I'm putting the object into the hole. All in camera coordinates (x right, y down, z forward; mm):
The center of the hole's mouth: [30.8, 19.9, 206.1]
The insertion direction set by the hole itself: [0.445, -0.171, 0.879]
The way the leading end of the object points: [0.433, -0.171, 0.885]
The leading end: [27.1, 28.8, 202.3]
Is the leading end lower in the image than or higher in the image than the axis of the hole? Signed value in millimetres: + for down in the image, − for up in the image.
8.0
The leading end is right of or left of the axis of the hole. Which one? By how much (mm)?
Left, 0.8 mm
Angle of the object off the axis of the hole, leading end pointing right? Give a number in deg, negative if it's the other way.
-0.8
